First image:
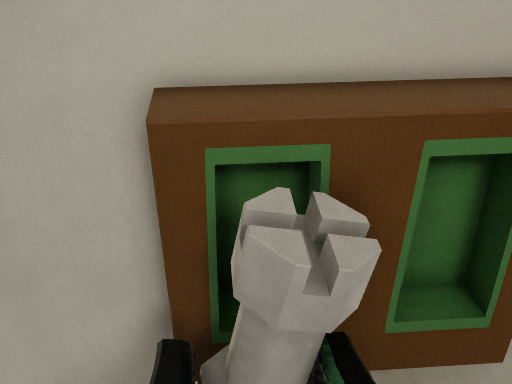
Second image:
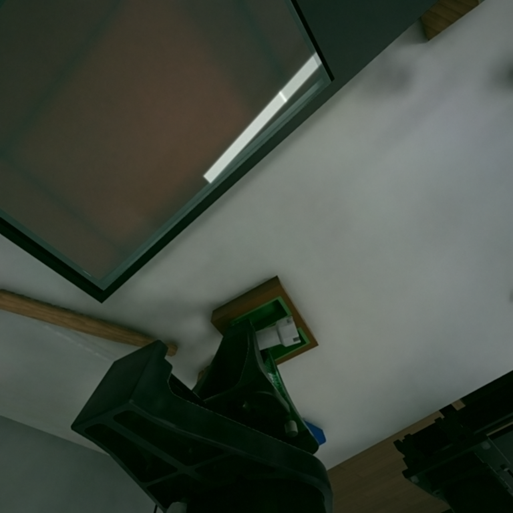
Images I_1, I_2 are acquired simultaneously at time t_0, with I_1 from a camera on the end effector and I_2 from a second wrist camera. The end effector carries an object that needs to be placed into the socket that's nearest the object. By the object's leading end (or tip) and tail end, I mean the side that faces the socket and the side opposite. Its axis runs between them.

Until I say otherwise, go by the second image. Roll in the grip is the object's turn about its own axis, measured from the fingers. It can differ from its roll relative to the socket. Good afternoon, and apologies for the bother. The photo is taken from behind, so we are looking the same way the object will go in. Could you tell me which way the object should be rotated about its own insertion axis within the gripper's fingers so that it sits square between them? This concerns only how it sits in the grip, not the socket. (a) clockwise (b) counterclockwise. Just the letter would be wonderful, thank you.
b
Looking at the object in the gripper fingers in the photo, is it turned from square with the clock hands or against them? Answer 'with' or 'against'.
with
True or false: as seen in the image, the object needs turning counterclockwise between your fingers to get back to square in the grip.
True
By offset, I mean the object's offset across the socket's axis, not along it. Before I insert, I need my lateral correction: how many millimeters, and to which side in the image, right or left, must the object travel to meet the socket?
4 mm, left
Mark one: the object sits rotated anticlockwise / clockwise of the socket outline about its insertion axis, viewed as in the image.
clockwise
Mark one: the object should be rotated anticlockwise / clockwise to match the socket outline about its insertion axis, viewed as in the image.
anticlockwise
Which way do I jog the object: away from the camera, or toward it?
away
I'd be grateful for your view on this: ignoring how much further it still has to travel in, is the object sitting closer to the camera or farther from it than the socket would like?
closer
